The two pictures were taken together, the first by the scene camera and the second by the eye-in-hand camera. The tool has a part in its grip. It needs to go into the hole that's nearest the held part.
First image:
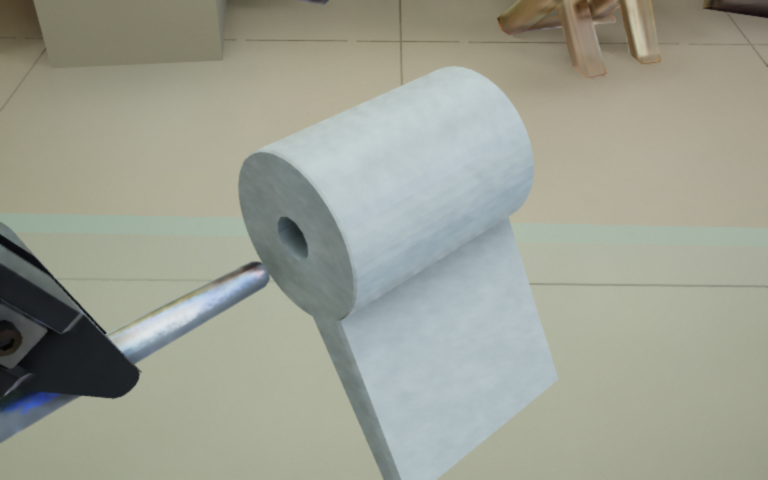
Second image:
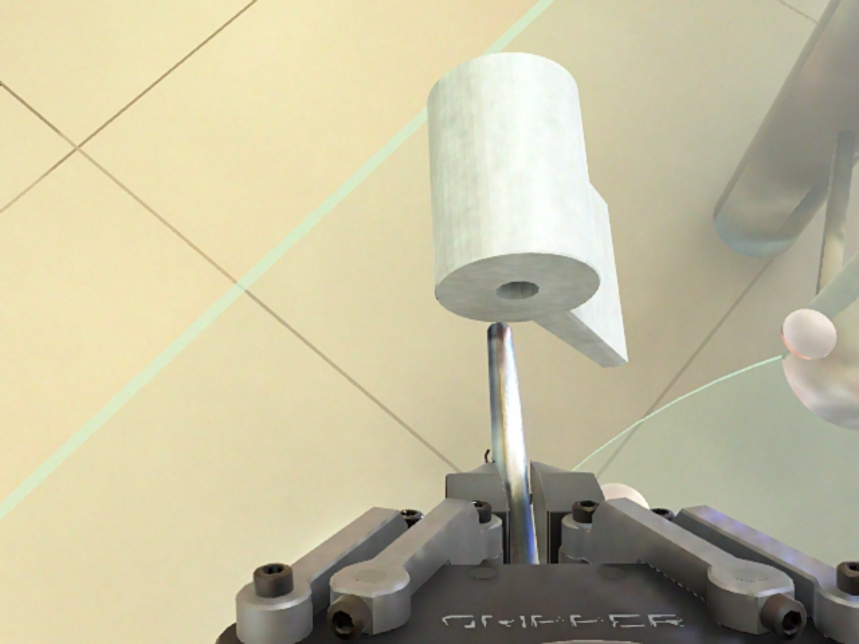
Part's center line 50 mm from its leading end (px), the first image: [72, 375]
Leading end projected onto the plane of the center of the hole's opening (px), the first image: [282, 260]
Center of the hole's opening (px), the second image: [517, 290]
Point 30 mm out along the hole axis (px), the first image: [182, 297]
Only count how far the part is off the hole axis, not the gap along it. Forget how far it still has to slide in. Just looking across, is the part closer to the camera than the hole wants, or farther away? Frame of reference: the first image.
farther away
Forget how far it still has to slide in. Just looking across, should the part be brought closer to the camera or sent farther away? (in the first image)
closer
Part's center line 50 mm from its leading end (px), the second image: [512, 505]
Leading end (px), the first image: [264, 270]
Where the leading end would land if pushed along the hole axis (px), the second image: [497, 306]
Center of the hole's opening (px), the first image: [292, 238]
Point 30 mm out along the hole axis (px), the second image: [526, 396]
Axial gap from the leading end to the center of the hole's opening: 5.6 mm
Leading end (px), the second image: [498, 324]
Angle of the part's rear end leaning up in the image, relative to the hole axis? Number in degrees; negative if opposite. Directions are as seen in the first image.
0
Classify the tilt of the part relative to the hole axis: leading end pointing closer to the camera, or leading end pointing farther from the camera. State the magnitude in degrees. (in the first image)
0°
